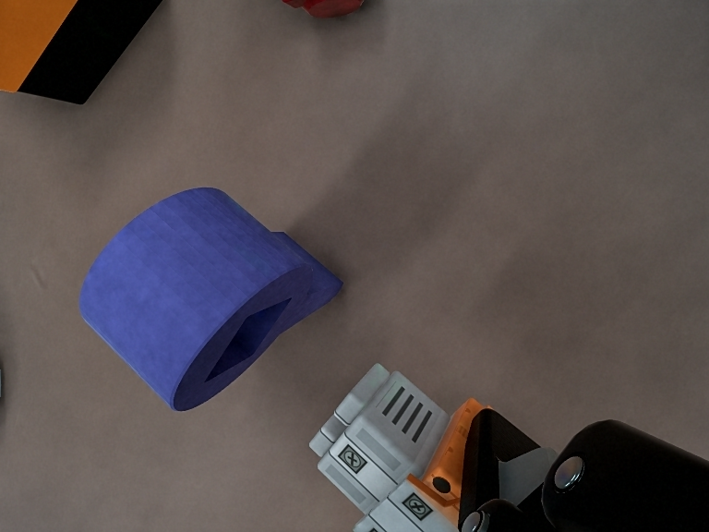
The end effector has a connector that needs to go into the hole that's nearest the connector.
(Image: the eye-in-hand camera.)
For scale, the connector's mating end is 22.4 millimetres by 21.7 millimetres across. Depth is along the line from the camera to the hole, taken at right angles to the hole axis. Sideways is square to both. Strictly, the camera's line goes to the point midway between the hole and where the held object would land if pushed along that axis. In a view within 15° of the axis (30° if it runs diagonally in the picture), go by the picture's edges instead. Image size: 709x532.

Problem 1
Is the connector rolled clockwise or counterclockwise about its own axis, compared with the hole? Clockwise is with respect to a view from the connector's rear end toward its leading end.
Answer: counterclockwise
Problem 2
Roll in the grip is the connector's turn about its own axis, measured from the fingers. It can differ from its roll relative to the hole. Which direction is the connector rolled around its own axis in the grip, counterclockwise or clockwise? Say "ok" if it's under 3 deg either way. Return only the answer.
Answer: counterclockwise
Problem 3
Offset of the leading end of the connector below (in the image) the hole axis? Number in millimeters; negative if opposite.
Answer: -3.7
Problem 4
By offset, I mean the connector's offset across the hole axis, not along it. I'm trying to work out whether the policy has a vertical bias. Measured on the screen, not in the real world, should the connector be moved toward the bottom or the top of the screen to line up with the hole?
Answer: Bottom
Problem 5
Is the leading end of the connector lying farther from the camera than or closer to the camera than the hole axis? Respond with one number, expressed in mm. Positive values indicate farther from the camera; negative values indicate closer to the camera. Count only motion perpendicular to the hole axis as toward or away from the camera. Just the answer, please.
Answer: -3.0
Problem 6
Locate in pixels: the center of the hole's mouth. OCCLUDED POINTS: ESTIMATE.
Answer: [250, 338]
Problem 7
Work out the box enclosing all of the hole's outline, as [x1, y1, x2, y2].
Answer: [202, 296, 292, 384]
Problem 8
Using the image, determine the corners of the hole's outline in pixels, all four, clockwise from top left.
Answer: [247, 316], [292, 296], [252, 355], [202, 384]
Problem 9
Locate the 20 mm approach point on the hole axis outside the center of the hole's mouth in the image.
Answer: [305, 389]
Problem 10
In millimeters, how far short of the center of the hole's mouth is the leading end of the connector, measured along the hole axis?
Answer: 29.5 mm
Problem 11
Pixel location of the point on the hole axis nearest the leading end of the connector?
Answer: [333, 414]
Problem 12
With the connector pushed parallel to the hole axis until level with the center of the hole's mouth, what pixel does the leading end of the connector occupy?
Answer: [258, 325]
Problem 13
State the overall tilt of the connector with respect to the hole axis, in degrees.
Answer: 1 deg
